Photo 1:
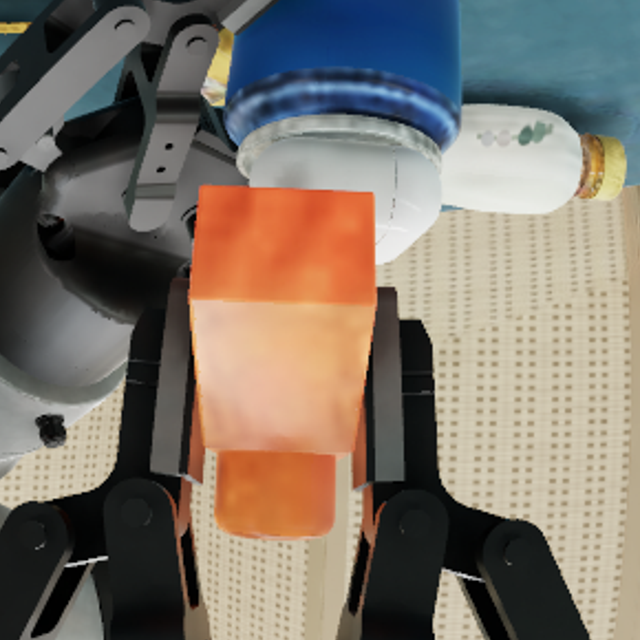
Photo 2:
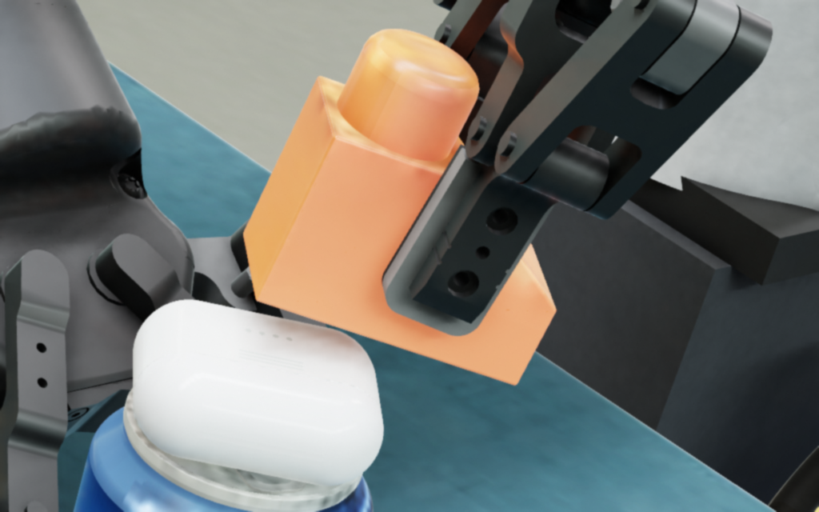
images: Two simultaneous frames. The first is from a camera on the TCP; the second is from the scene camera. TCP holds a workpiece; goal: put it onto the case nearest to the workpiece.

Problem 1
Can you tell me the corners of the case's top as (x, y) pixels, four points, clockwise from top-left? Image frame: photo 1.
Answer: (272, 221), (425, 233), (385, 268), (265, 260)
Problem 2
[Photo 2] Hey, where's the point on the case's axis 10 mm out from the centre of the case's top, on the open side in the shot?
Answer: (282, 307)
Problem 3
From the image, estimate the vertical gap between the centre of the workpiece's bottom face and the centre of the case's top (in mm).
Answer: 7
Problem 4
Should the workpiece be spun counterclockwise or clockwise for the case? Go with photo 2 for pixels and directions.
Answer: Clockwise
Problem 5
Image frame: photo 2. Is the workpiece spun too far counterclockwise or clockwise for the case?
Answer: Counterclockwise
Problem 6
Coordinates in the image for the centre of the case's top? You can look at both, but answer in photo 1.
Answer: (336, 248)
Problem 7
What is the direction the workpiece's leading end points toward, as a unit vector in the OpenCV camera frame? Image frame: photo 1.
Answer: [0.02, -0.92, 0.38]
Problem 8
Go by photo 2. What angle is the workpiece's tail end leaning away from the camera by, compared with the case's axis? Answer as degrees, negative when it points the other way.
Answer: 1
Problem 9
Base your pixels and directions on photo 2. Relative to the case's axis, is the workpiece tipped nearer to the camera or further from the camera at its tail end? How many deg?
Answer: 1° further
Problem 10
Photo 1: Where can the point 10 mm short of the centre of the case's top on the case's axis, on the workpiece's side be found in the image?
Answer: (334, 287)
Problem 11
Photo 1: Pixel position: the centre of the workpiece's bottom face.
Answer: (285, 253)
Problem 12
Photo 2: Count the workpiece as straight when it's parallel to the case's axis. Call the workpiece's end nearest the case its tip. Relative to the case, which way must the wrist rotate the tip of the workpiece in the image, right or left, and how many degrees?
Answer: Right, 8 degrees
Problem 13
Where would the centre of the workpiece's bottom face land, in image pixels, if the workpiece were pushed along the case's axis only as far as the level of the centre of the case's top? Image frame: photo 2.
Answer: (369, 339)
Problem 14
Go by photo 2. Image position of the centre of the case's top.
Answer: (270, 348)
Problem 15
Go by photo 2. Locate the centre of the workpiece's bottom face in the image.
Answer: (378, 310)
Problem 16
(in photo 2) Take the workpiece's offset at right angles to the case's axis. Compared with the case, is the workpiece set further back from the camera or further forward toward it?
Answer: Further back
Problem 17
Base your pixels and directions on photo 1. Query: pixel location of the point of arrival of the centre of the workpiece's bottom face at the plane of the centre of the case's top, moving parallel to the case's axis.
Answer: (287, 220)
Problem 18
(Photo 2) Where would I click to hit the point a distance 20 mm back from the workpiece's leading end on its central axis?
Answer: (417, 233)
